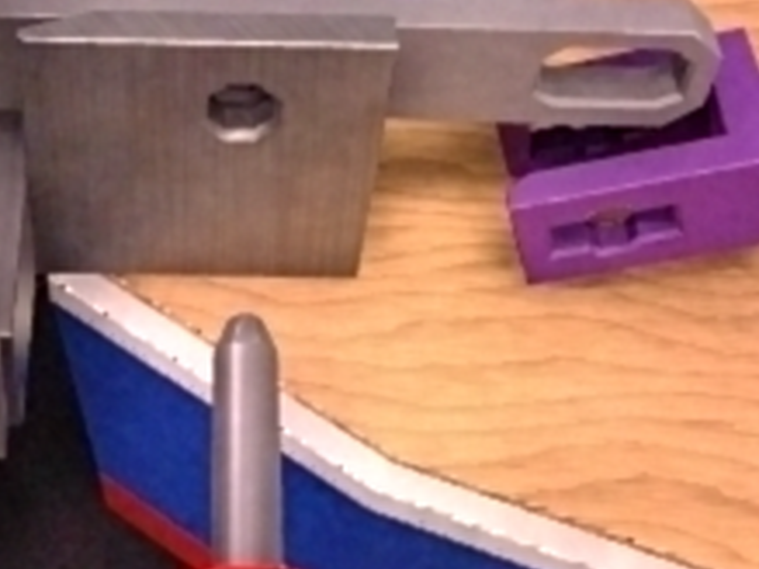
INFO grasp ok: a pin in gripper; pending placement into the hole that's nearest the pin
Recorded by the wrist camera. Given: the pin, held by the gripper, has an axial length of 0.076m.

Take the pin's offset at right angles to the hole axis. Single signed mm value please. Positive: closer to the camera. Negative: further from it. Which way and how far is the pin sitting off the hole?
-3.0

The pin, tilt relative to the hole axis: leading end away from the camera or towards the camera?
Towards

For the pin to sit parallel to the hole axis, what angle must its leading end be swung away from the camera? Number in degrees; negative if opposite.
+9
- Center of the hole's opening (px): (241, 112)
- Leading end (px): (245, 319)
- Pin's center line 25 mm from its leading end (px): (246, 514)

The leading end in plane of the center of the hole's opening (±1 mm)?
No
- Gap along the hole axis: 32.1 mm
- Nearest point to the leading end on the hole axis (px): (245, 304)
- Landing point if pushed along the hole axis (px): (241, 127)
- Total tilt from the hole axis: 9°
